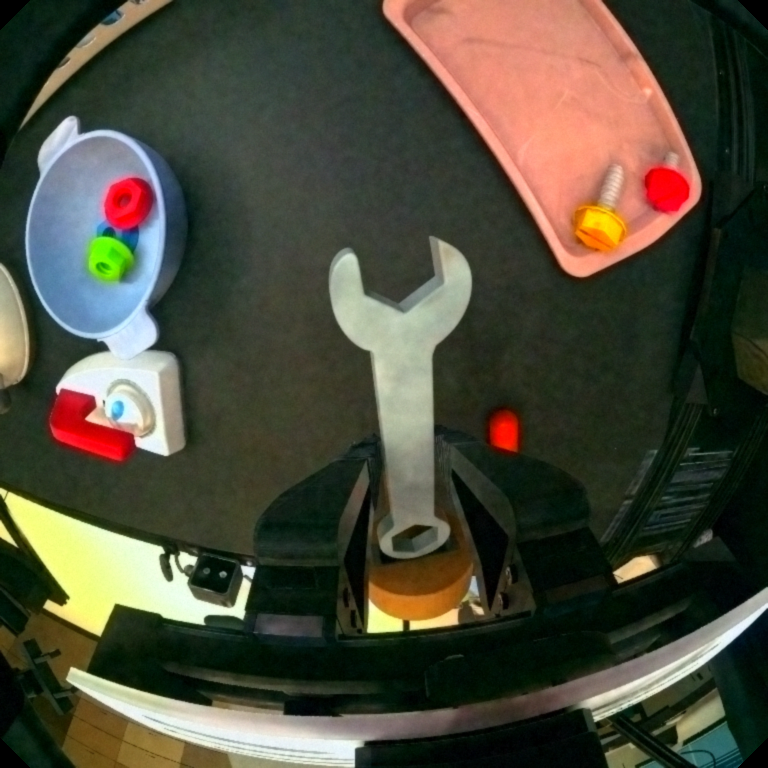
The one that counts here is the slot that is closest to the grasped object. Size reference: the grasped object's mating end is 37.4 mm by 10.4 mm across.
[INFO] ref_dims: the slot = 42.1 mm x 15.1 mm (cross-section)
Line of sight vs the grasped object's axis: 30.5°
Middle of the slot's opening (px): (415, 547)
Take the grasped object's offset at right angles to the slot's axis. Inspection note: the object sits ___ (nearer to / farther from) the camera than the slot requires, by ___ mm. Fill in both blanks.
Nearer to, 4.4 mm
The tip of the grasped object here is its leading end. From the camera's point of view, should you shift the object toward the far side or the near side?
The far side
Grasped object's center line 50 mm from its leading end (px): (410, 496)
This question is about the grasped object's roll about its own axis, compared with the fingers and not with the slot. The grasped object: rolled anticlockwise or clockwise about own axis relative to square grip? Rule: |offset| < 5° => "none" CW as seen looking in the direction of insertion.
Anticlockwise
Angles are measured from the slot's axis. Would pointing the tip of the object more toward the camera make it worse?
No
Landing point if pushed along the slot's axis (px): (415, 553)
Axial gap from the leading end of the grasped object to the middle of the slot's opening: 3.2 mm
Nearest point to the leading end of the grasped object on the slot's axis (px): (414, 544)
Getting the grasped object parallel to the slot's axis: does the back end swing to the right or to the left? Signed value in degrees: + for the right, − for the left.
-0.3
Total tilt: 8.2°
